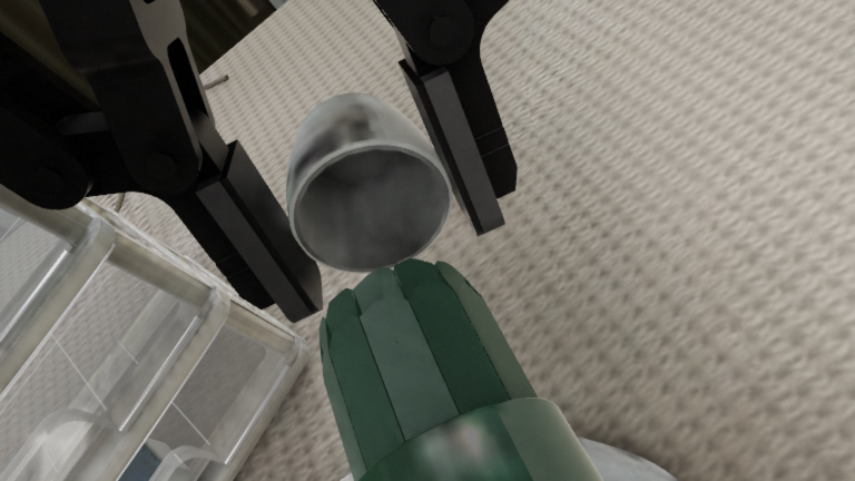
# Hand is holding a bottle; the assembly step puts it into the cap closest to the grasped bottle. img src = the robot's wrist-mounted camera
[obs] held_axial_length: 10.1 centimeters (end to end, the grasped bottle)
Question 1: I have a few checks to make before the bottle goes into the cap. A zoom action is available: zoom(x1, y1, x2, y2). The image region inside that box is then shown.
zoom(70, 1, 550, 481)
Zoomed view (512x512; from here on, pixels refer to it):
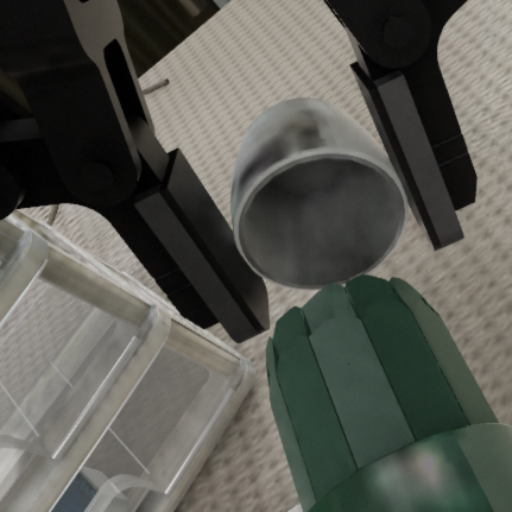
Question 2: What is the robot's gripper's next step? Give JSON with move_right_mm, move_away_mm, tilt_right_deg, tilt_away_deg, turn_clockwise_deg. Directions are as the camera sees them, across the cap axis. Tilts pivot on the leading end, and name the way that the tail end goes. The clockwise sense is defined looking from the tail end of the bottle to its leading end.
{"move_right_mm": 1.9, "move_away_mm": -0.5, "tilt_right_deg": -6, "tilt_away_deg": -10, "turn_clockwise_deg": 0}
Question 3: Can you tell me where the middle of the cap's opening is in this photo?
(324, 226)
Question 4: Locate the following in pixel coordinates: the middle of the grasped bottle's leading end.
(344, 328)
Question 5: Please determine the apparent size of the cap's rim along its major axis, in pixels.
158 px
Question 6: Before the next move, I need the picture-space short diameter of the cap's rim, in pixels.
123 px
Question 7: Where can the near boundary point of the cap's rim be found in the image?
(304, 161)
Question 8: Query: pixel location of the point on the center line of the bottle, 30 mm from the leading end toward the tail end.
(409, 480)
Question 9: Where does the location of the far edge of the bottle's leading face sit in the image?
(355, 366)
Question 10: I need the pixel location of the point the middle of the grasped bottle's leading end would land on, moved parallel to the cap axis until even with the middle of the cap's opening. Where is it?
(316, 230)
